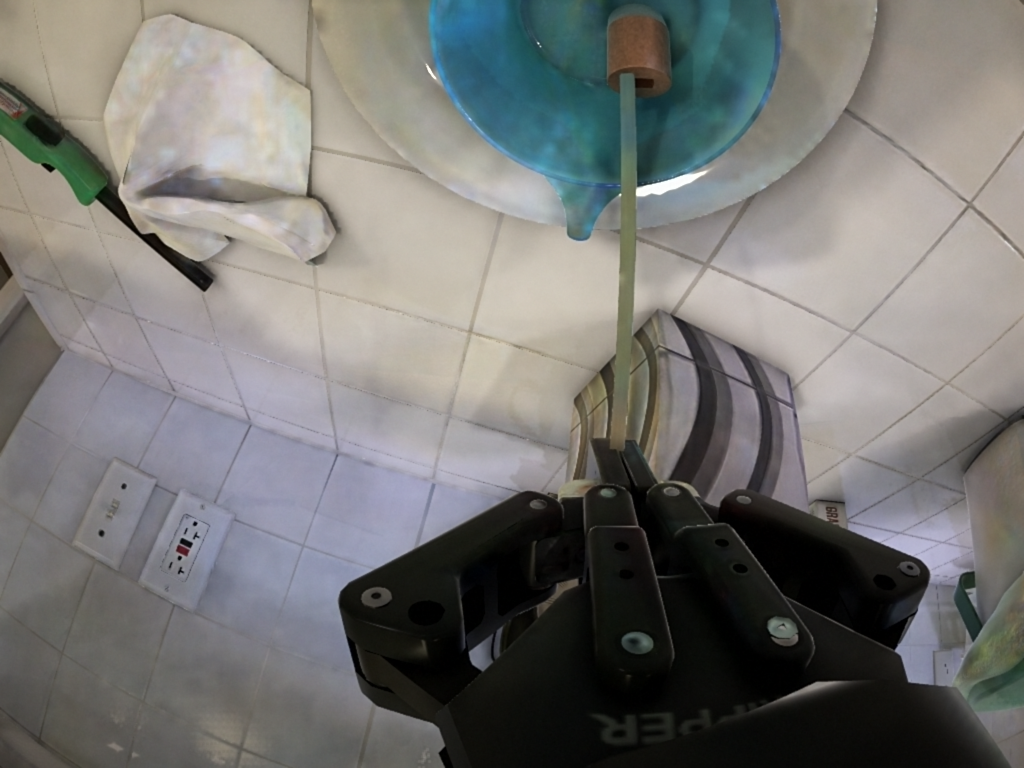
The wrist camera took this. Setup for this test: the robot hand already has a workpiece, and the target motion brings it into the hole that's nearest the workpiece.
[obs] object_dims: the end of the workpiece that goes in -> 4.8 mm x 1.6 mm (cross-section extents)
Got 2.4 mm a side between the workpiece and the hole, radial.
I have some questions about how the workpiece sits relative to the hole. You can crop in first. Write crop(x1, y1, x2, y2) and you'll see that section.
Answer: crop(550, 20, 670, 140)
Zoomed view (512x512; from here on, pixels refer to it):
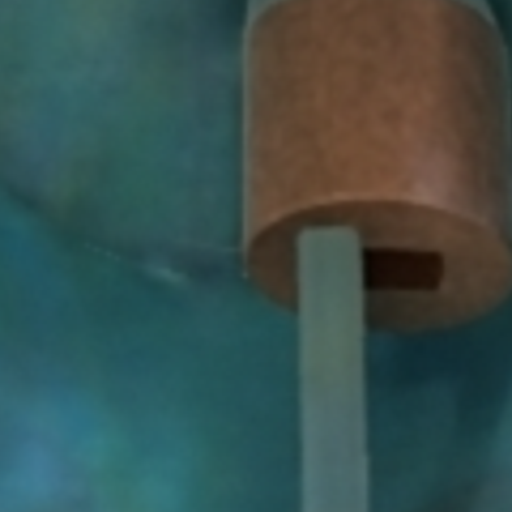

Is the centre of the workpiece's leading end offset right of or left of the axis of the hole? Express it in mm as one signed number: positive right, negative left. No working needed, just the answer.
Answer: -3.9

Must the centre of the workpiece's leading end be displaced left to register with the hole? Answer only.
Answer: no

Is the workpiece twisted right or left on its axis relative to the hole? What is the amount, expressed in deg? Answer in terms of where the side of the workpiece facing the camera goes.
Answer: Can't tell exactly from this view: somewhere between 14° left and 16° right. I'd look again from closer, or from another side.

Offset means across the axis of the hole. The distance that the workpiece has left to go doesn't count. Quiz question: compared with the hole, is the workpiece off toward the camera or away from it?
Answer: Toward it

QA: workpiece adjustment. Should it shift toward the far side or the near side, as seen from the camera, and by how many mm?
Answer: Far side, 6.6 mm

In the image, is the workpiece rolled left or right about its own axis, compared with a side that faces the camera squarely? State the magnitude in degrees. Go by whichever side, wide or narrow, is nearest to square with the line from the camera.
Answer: Unclear from this view: probably between 12° left and 19° right. A closer look or another angle would help.

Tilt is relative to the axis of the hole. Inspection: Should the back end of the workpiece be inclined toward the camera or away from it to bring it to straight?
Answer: The back end should be inclined 7° toward the camera.

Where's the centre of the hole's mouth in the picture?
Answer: (381, 269)

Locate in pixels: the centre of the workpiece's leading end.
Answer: (328, 231)

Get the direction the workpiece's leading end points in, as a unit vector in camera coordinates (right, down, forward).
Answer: [0.02, -0.98, -0.20]

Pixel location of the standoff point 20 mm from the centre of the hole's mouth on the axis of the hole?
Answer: (382, 494)

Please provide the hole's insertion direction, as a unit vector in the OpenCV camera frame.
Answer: [0.07, -0.99, -0.08]

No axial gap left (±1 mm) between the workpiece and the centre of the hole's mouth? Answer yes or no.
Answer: yes

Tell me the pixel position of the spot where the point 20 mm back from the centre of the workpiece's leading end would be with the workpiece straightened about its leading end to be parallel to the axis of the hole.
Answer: (329, 462)

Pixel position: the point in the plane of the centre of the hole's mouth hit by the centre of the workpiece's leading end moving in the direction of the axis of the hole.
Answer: (328, 223)
